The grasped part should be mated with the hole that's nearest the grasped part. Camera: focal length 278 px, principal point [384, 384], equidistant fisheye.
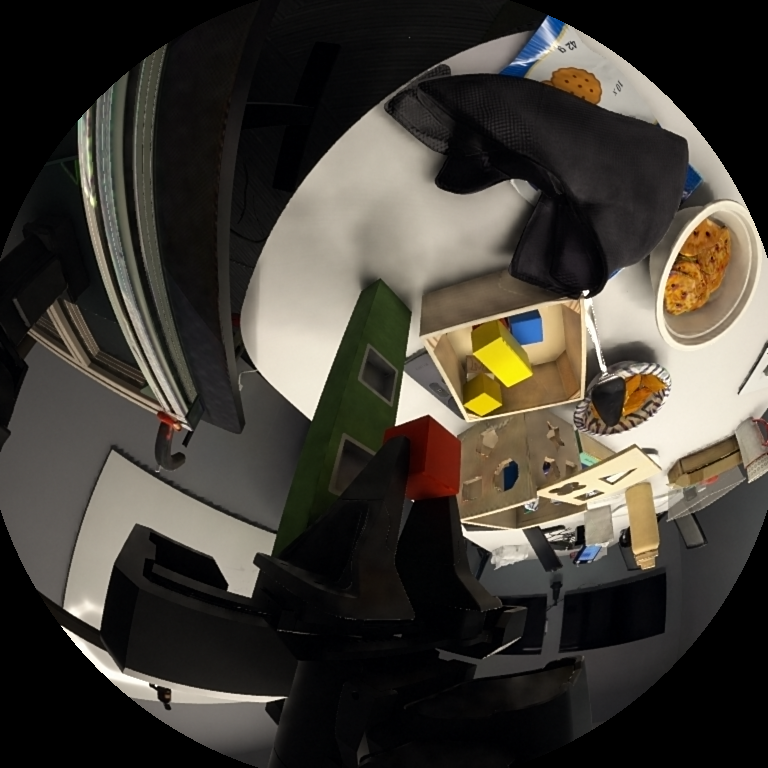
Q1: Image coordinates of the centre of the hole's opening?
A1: [358, 472]
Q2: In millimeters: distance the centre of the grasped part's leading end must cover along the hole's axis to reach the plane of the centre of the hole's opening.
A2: 27.3 mm
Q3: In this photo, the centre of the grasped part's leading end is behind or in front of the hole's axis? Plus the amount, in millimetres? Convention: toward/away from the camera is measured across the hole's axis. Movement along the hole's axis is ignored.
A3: 1.7 mm behind
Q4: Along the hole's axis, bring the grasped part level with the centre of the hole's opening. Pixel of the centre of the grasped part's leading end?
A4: [360, 472]
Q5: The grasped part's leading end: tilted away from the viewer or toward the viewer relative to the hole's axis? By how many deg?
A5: 2.4° away
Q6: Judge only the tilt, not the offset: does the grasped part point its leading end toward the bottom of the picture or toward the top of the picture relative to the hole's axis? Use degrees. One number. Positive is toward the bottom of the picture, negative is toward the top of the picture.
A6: +1.7
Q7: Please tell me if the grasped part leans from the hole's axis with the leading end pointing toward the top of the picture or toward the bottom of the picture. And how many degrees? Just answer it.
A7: 1.7° down
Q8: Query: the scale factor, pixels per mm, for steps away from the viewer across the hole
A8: 1.3
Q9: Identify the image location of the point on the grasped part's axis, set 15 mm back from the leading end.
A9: [423, 460]
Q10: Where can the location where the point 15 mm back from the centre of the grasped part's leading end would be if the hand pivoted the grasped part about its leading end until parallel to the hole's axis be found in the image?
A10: [424, 461]
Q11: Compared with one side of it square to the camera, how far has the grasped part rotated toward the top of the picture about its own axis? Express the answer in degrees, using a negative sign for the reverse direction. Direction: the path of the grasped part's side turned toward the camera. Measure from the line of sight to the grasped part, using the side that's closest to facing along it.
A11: +31.5
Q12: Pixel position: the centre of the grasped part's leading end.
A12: [399, 466]
